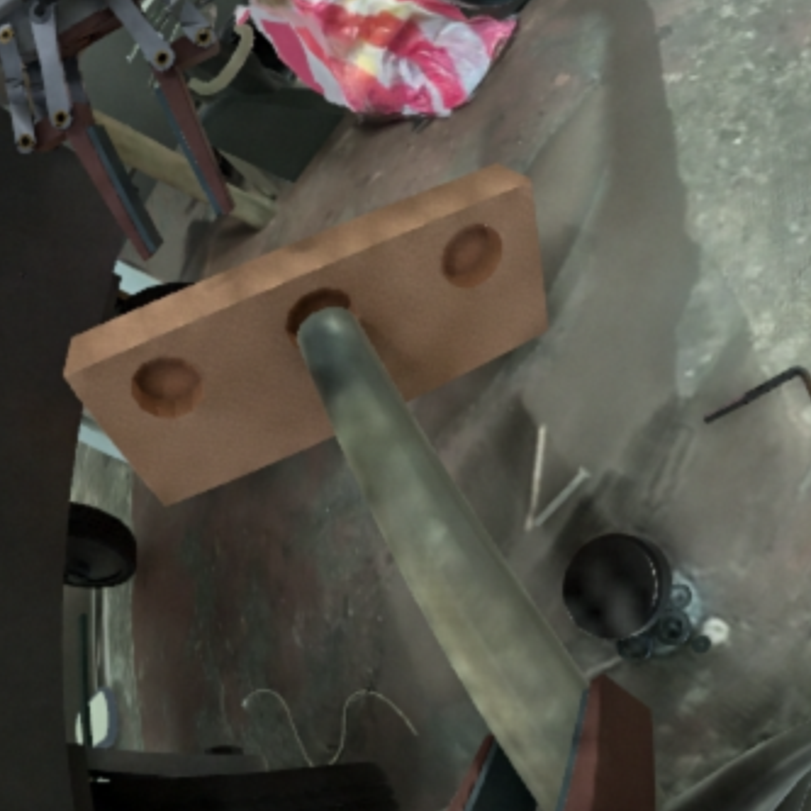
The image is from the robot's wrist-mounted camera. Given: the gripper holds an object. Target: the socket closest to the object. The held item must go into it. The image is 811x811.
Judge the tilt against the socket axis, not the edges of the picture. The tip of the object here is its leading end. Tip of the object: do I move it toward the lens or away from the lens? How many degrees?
Away from the lens, 11°

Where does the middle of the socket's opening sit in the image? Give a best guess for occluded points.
(322, 322)

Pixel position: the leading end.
(326, 330)

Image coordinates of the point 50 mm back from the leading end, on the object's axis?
(367, 418)

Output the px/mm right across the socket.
2.3

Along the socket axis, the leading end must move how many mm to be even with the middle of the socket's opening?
6.3 mm

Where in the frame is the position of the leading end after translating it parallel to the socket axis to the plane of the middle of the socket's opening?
(322, 322)
